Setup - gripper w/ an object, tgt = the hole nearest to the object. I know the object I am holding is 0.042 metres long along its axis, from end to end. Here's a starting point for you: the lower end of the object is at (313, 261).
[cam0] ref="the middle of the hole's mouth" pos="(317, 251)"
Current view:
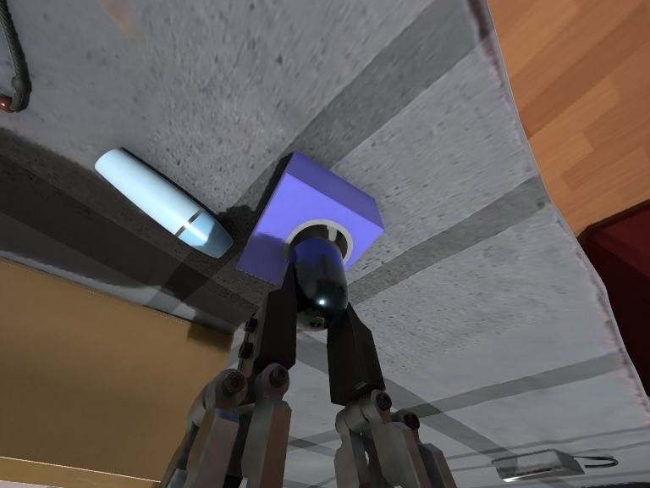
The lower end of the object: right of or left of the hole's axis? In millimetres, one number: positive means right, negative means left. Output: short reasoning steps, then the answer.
Leading end at (313, 261), hole at (317, 251)
Gap along the axis ≈ 7.8 mm
Pushed straight in, it lands at (314, 253)
Its miss has a component of 3.0 px left
Scale that way ≈ 1.6 px/mm
Offset = 3.0 / 1.6 = 1.9 mm
Answer: -1.9
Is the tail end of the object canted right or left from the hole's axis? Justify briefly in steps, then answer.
Leading end at (313, 261)
30 mm back along its center line: (315, 301)
If it were straight, that would be at (309, 301)
The difference has a component of 6.0 px right
At about 2.0 px/mm, that's 6.0 / 2.0 = 3.0 mm
Its tail end leans asin(3.0 / 30) = 6° that way, so its leading end points left
Answer: Right
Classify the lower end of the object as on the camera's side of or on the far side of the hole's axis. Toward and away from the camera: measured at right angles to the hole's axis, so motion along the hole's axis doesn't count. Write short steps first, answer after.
Leading end at (313, 261), hole at (317, 251)
Gap along the axis ≈ 7.8 mm
Pushed straight in, it lands at (314, 253)
Its miss has a component of 2.2 px away from the camera
Scale that way ≈ 1.24 px/mm
Offset = 2.2 / 1.24 = 1.8 mm
Answer: Far side
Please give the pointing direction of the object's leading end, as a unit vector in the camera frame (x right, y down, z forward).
[-0.08, -0.61, 0.79]
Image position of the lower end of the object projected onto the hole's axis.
(316, 259)
